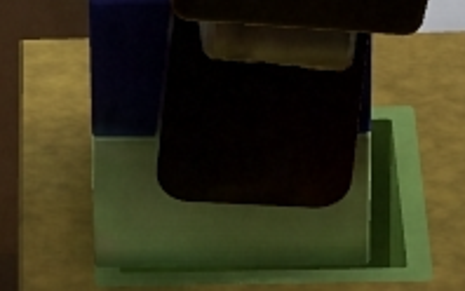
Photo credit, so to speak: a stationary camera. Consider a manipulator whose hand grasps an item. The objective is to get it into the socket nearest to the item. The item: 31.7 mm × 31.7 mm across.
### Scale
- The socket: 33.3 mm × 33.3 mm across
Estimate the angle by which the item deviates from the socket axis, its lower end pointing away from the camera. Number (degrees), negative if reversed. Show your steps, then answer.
If it were straight, the item would be seen about 58° from end-on
It's seen about 50° from end-on
Its tail end leans 58 - 50 = 8° toward the camera, so its lower end points away from the camera
Final answer: 8

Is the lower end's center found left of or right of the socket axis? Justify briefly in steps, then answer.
Lower end at (229, 179), socket at (258, 194)
Gap along the axis ≈ 2.3 mm
Pushed straight in, it lands at (229, 195)
Its miss has a component of 28.8 px left
Scale that way ≈ 8.48 px/mm
Offset = 28.8 / 8.48 = 3.4 mm
Final answer: left

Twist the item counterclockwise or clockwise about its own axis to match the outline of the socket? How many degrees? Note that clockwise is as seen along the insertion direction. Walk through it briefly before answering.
Across its lower end, its midline runs from (94, 181) to (364, 177)
Matched to the socket, that would run from (94, 182) to (364, 176)
So it's rolled about 1° clockwise
Final answer: 1° counterclockwise

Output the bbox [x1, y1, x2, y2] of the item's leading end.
[94, 93, 369, 269]

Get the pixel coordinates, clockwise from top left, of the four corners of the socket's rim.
(115, 123), (391, 118), (407, 267), (119, 273)

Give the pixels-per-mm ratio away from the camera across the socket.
4.5

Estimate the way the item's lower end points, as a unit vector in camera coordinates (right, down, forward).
[0.03, 0.81, 0.59]

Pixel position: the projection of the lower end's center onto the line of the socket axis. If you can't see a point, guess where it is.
(258, 178)
